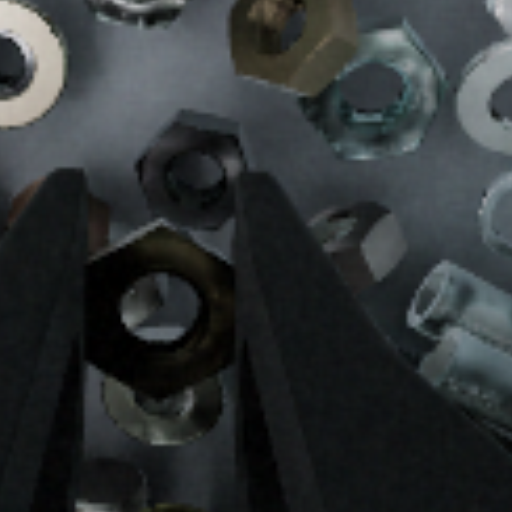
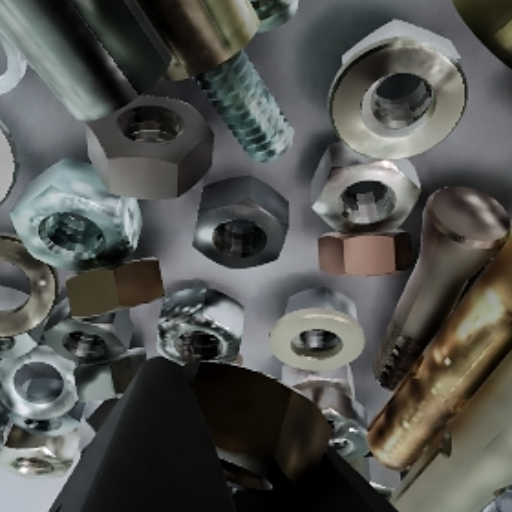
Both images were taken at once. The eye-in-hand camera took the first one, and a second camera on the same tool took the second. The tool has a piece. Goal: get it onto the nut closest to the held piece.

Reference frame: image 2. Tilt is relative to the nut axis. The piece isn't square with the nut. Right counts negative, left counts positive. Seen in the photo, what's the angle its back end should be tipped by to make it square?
-16°

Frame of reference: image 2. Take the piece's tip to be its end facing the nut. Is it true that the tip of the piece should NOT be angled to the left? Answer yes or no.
no

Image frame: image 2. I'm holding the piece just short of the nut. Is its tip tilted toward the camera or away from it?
Toward the camera.

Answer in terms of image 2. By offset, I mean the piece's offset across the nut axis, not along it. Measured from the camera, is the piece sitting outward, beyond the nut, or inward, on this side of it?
Inward

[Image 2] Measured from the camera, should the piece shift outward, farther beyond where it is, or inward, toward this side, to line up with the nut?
Outward

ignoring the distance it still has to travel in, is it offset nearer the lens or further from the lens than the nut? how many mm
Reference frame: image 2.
nearer the lens, 2.8 mm

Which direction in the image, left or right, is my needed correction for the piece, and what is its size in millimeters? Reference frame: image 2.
Left, 2.5 mm

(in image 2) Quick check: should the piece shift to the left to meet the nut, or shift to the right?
It should shift to the left.
